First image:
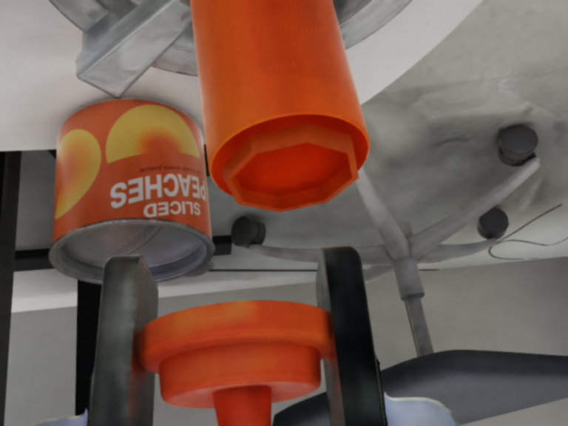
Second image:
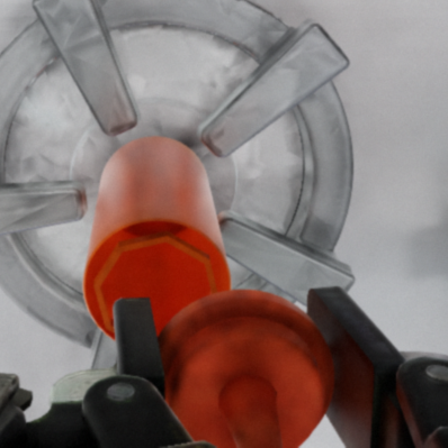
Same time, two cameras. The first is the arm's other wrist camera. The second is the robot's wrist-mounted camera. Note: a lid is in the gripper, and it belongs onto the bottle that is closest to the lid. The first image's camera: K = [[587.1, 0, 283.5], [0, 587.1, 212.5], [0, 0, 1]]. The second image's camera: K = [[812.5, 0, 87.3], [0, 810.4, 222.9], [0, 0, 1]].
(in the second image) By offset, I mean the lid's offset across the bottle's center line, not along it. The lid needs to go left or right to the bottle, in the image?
Left

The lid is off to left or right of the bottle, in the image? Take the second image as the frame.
Right

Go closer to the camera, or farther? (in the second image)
Closer.

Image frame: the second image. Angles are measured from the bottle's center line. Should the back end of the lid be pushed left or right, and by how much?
Left, 4°

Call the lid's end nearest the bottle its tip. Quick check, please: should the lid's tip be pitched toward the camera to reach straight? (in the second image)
Yes

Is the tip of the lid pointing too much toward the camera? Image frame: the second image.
No
